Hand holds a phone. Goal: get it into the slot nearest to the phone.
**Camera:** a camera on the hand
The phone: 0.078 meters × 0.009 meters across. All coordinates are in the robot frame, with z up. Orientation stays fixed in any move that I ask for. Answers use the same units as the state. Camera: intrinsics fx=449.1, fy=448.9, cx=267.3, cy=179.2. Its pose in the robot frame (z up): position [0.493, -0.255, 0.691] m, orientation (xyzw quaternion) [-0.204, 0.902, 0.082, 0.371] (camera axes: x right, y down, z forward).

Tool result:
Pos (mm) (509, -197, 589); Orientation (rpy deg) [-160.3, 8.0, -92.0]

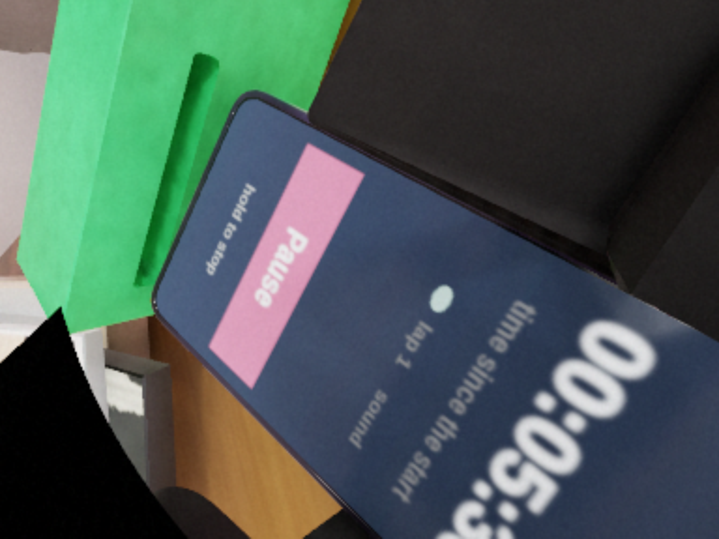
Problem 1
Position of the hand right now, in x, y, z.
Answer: (509, -197, 589)
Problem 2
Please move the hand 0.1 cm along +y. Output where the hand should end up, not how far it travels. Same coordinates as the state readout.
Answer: (509, -196, 589)
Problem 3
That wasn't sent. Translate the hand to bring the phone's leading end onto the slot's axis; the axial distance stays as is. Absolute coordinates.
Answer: (509, -200, 593)
